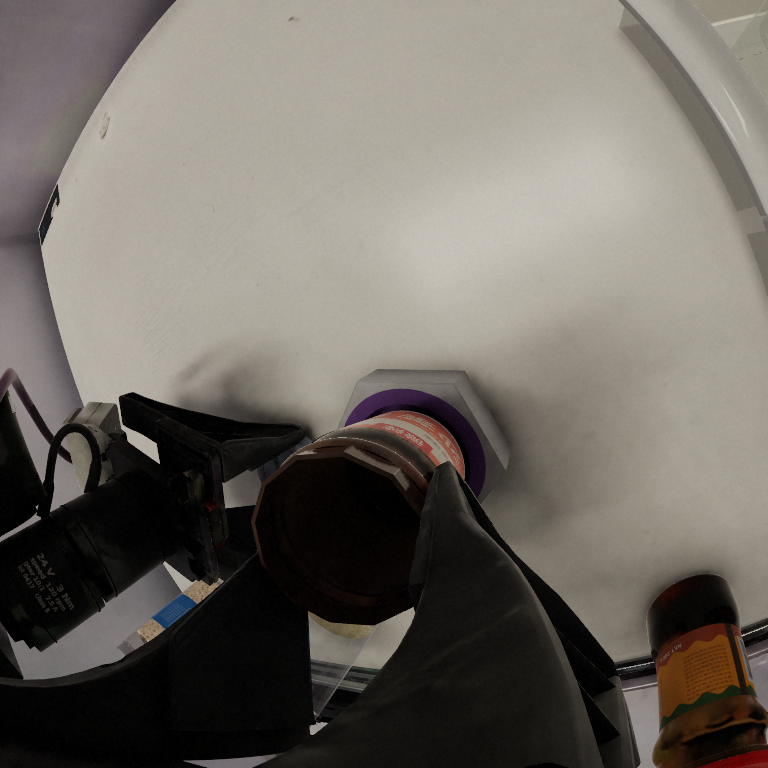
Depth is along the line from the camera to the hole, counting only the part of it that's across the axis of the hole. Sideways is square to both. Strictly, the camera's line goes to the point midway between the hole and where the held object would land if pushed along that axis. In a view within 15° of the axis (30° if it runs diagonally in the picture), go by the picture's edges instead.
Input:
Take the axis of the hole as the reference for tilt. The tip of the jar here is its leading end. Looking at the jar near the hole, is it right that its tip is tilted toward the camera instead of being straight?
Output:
No
